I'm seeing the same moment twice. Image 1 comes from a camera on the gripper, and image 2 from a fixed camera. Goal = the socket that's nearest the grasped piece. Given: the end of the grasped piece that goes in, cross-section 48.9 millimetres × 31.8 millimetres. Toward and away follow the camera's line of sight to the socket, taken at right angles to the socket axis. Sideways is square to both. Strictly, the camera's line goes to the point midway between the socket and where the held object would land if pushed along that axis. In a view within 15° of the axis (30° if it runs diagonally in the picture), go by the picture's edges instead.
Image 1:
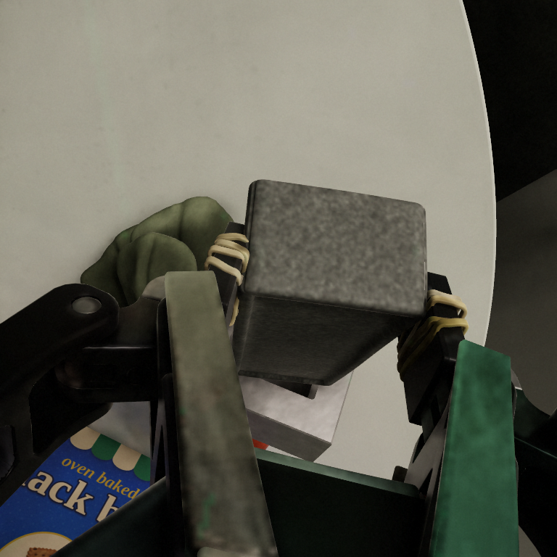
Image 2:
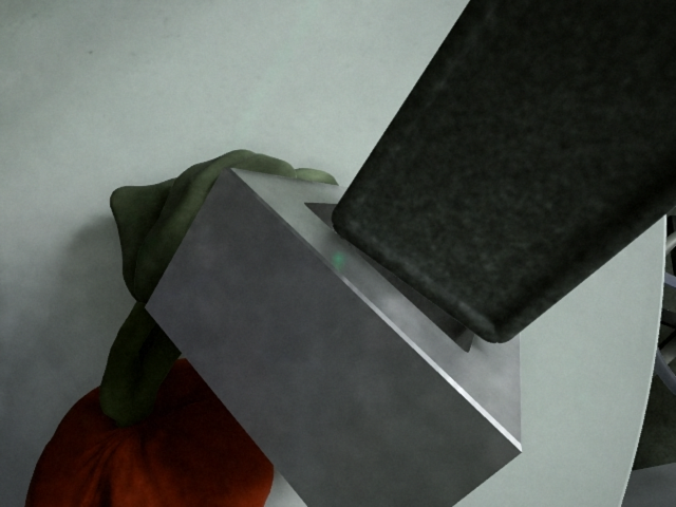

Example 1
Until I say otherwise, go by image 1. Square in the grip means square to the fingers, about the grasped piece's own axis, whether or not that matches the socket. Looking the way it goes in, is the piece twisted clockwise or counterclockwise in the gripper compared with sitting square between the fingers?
It's twisted counterclockwise in the gripper.

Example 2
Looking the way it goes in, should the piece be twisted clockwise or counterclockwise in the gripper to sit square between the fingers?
It should be twisted clockwise in the gripper.

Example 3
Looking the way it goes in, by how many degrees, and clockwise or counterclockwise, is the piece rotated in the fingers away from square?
It's rotated 6.5° counterclockwise away from square.

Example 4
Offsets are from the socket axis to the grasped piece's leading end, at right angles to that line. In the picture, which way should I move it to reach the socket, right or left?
left

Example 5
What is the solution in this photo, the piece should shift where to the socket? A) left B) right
A

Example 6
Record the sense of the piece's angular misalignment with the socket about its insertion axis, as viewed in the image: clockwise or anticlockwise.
anticlockwise

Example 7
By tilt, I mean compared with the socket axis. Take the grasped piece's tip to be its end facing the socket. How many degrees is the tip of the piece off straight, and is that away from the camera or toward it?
10.0°, away from the camera

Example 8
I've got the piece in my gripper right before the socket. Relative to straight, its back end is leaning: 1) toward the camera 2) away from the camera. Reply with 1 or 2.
1
